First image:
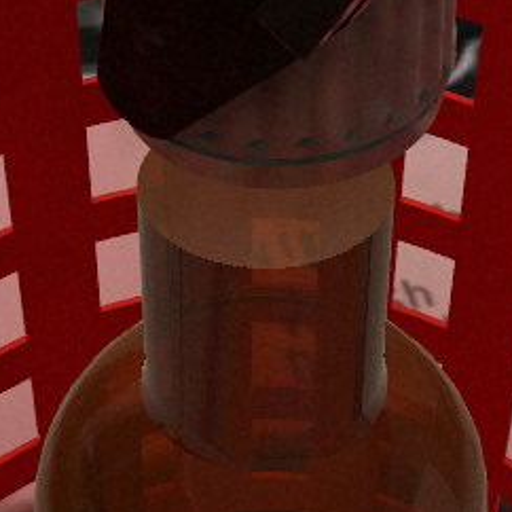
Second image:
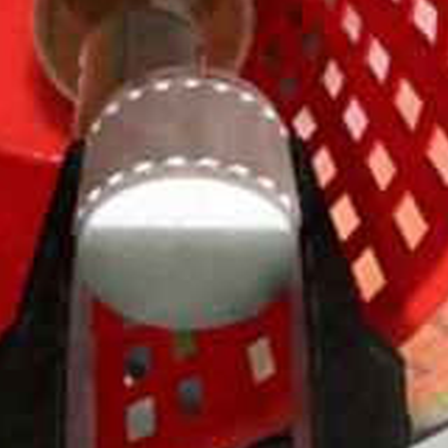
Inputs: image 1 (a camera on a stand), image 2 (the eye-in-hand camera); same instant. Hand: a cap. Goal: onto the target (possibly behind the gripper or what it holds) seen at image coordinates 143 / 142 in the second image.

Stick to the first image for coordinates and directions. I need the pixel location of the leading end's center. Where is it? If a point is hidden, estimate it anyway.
(283, 82)
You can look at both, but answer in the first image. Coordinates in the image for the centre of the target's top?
(267, 181)
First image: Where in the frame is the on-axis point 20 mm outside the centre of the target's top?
(269, 3)
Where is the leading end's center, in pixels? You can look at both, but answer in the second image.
(188, 145)
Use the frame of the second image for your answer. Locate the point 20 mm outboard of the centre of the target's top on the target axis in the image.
(144, 226)
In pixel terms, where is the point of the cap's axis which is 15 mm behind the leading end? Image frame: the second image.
(187, 210)
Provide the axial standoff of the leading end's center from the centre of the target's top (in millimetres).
5.6 mm
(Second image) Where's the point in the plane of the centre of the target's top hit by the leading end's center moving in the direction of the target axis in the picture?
(186, 124)
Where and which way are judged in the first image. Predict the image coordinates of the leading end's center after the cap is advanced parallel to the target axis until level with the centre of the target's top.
(282, 129)
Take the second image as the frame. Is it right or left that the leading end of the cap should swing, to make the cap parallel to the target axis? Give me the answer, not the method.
left
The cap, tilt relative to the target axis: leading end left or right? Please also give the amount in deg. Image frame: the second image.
right, 3 degrees
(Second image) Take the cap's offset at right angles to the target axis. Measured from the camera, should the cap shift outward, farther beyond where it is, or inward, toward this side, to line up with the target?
Outward
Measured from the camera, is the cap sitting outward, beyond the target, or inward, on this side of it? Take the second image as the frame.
Inward
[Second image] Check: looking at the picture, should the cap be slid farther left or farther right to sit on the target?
Farther left
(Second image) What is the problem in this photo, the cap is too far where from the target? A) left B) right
B
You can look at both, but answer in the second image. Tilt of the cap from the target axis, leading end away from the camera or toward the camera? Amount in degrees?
0 degrees
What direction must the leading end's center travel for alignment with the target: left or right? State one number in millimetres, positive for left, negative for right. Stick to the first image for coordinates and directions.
1.4
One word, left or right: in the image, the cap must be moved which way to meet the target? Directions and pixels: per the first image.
left
